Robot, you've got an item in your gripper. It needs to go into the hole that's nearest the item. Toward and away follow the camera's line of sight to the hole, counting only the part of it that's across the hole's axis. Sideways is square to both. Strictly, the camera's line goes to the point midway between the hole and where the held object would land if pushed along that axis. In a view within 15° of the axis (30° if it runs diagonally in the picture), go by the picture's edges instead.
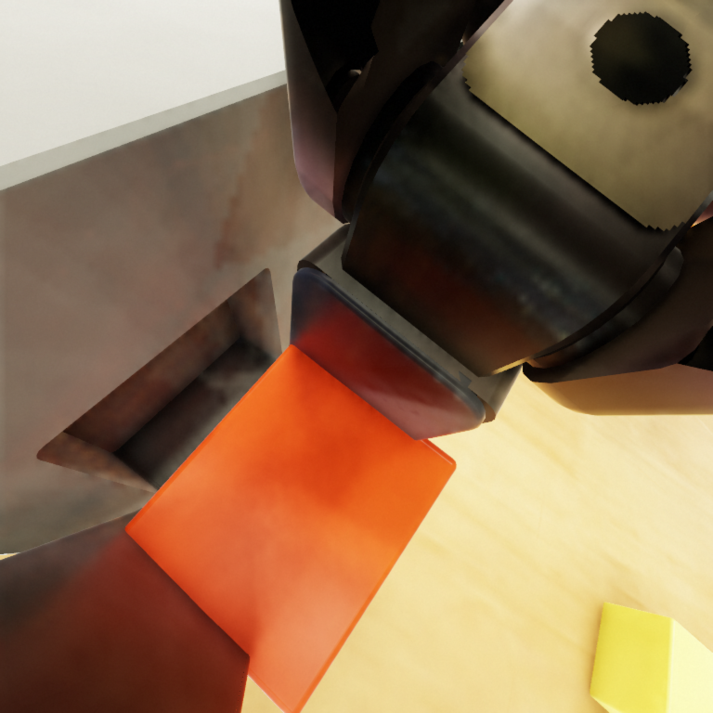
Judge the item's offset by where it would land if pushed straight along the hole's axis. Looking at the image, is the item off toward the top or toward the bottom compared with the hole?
It's off toward the bottom of the image.

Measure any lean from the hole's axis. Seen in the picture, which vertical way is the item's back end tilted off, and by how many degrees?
Down, 5°

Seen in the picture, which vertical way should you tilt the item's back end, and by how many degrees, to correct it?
Up, 5°

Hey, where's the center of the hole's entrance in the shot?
[213, 392]

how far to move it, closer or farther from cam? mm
closer, 3.7 mm

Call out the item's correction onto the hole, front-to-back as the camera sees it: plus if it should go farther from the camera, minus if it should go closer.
-3.7 mm

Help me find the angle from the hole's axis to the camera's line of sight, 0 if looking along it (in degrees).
64°

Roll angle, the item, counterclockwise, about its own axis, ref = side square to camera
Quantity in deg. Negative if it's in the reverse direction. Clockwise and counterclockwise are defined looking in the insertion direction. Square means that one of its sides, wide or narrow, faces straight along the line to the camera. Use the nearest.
9

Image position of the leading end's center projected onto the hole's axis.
[254, 422]

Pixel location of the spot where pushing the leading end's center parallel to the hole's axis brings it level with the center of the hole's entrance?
[214, 404]

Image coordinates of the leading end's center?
[253, 432]

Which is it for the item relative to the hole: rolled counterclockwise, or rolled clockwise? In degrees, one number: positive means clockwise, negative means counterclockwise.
-15

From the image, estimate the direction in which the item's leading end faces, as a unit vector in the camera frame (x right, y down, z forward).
[-0.79, -0.59, 0.17]

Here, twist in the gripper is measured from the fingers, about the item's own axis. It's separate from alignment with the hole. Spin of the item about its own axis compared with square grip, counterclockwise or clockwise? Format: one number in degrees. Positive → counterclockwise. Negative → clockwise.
9
